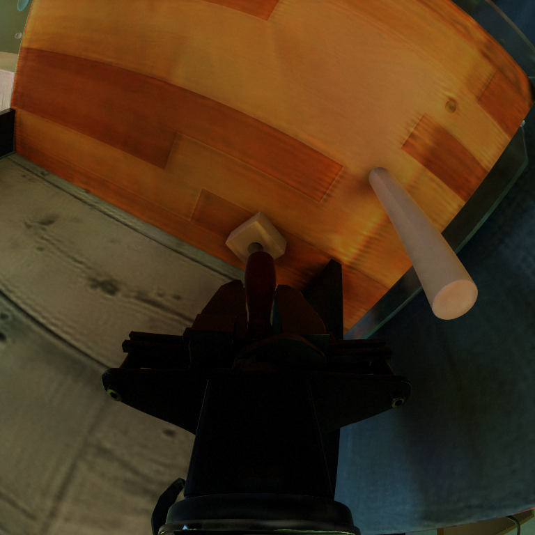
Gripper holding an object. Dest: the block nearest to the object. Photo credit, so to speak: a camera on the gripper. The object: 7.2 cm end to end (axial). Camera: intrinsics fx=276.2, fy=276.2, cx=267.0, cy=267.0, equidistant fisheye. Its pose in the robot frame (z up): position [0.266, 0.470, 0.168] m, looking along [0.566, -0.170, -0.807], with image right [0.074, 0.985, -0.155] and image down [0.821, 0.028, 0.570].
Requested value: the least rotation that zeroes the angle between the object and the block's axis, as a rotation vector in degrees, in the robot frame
[9, -1, 0]

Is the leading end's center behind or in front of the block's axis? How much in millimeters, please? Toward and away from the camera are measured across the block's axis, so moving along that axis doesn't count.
2 mm in front

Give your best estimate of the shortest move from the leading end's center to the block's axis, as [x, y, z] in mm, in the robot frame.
[-0.3, -7.1, 0.0]

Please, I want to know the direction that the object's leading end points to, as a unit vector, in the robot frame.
[-0.02, -0.16, -0.99]

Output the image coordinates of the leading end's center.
(260, 262)

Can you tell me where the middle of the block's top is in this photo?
(254, 248)

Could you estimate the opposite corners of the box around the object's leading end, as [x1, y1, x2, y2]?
[246, 250, 274, 273]

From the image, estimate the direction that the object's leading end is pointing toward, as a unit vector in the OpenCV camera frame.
[-0.01, -0.59, 0.81]

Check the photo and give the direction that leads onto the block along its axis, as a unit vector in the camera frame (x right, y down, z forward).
[0.16, -0.57, 0.81]

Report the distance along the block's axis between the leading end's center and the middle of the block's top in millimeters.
16 mm

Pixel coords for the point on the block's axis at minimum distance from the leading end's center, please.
(249, 261)

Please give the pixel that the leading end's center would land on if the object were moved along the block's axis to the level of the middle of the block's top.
(264, 249)

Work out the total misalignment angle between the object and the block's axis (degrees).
9
